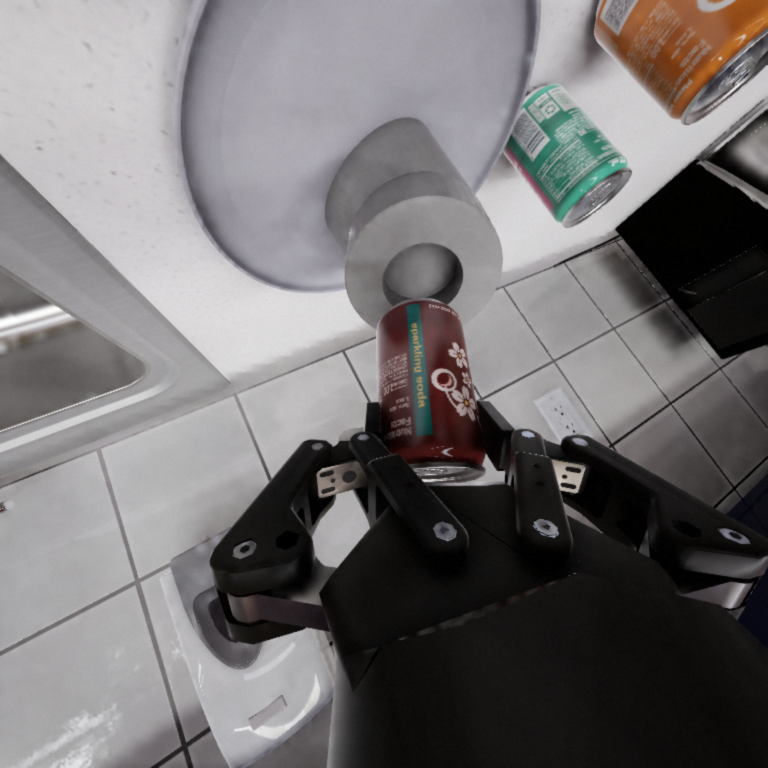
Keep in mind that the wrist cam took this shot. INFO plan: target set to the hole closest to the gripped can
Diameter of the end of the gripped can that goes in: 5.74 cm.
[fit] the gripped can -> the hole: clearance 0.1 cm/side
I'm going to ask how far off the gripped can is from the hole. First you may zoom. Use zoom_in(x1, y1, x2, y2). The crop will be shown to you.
zoom_in(210, 120, 610, 520)
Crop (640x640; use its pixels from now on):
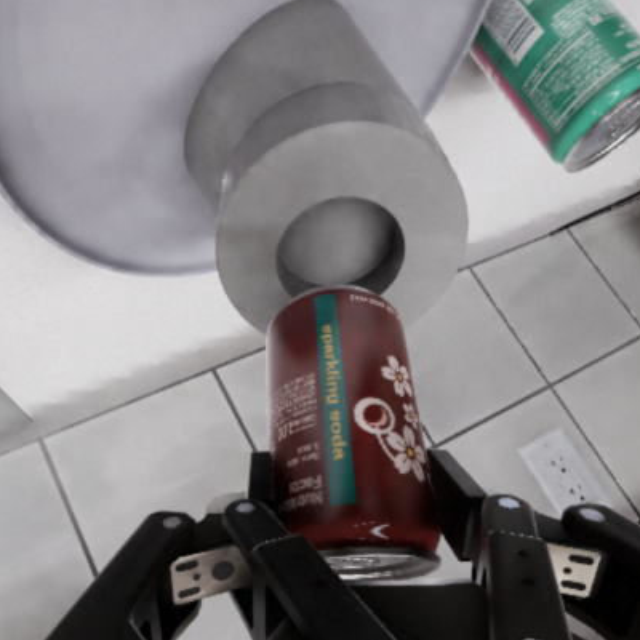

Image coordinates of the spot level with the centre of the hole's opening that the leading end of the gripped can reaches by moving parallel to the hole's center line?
[325, 276]

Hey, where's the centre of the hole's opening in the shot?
[339, 260]

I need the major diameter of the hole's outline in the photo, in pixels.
132 px

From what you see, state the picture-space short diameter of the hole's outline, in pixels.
112 px

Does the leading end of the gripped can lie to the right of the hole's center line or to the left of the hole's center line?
left

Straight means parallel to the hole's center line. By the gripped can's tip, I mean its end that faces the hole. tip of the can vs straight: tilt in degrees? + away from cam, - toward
-10.3°

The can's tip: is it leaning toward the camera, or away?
toward

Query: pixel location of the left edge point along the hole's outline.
[277, 273]

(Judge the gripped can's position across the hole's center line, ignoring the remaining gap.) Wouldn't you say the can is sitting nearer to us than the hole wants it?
No

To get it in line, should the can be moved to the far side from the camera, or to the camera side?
To the camera side, 6.9 mm.

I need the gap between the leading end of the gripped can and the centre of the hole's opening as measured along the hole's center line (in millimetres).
33.1 mm

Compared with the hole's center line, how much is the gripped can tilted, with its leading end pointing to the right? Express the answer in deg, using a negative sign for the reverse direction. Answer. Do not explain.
2.4

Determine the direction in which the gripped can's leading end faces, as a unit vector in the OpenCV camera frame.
[-0.02, -0.89, 0.46]
